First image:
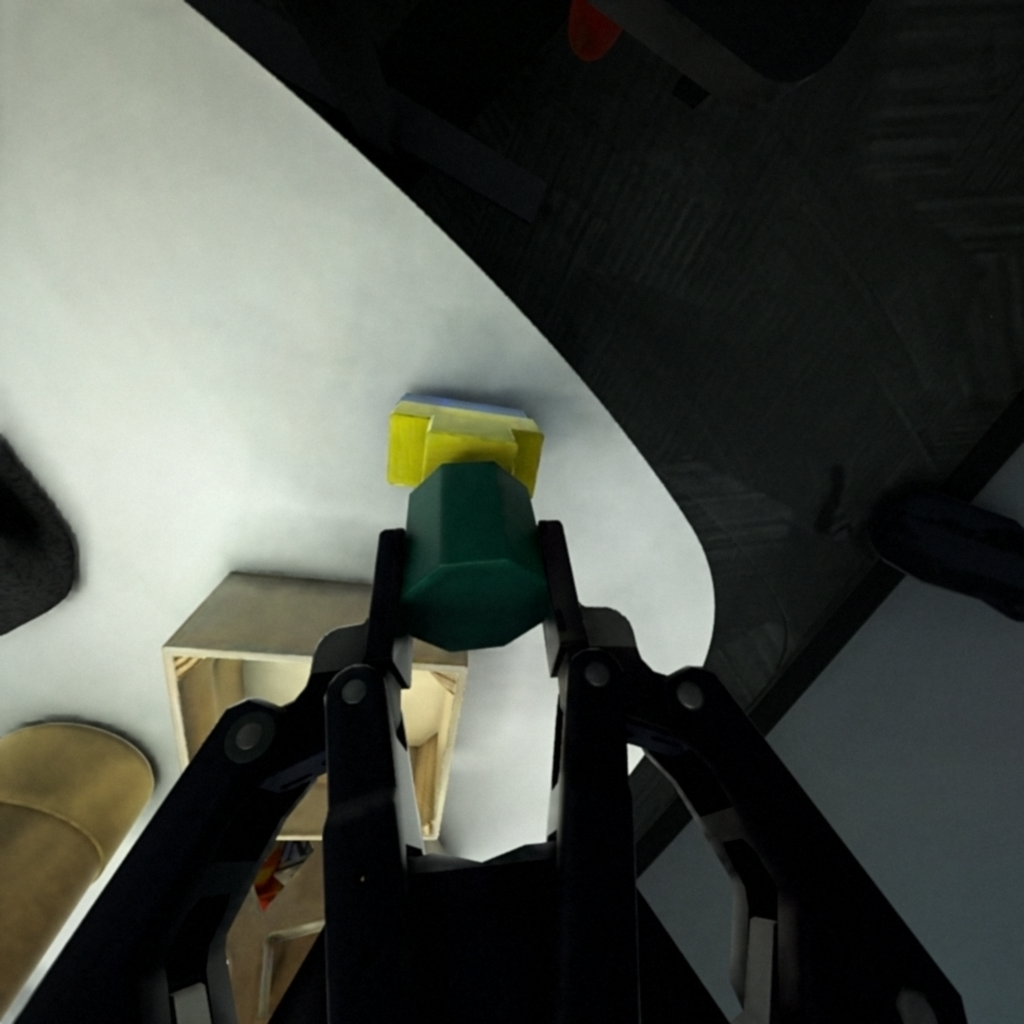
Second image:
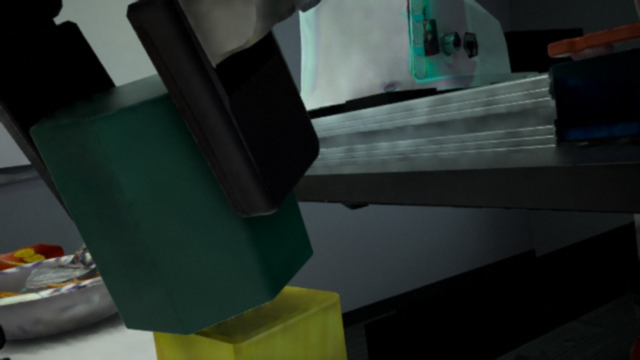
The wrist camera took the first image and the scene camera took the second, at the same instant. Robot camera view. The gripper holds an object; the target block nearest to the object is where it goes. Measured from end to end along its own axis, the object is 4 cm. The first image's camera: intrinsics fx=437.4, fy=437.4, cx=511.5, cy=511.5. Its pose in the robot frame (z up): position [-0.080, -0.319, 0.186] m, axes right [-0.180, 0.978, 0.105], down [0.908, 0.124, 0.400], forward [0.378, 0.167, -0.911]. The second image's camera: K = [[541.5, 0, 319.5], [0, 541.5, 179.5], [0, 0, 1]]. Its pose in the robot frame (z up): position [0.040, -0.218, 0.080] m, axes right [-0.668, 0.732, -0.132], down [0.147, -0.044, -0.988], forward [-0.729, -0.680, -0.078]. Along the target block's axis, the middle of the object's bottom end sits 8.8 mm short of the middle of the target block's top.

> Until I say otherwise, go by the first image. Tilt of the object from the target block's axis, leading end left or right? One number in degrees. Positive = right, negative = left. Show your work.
Leading end at [469, 508]
30 mm back along its center line: [473, 580]
If it were straight, that would be at [471, 553]
The difference has a component of 1.4 px right
At about 3.76 px/mm, that's 1.4 / 3.76 = 0.4 mm
Its tail end leans asin(0.4 / 30) = 1° that way, so its leading end points left
Final answer: -1

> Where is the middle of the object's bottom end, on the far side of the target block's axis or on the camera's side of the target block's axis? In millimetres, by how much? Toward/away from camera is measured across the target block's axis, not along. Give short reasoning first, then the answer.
The first image: leading end at [469, 508], target block at [467, 480]
The second image: leading end at [219, 274], target block at [245, 305]
Let g be the gap along the axis, d the offset away from the first image's camera, and s the offset to the right in the first image
s ≈ 0.4 mm
In the first image it looks 9.3 mm out along the axis: 0.33 g + 0.94 d = 9.3
In the second image it looks 7.0 mm out along the axis: 0.96 g - 0.21 d - 0.19 s = 7.0
Solving: g = 8.9 mm, d = 6.8 mm
Final answer: Far side, 6.8 mm

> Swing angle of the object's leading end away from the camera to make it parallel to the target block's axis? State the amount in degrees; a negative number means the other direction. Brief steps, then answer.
If it were straight, the object would be seen about 23° from end-on
It's seen about 41° from end-on
Its tail end leans 41 - 23 = 18° away from the camera, so its leading end points towards the camera
Final answer: 18
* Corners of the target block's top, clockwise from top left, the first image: [426, 429], [520, 443], [504, 525], [416, 515]
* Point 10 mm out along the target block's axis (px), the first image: [467, 490]
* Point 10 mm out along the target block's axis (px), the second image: [239, 260]
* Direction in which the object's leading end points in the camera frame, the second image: [0.27, 0.90, 0.33]
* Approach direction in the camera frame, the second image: [0.13, 0.99, 0.08]
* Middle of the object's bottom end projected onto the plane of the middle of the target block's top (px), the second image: [225, 316]
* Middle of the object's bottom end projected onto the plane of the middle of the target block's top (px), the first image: [469, 498]
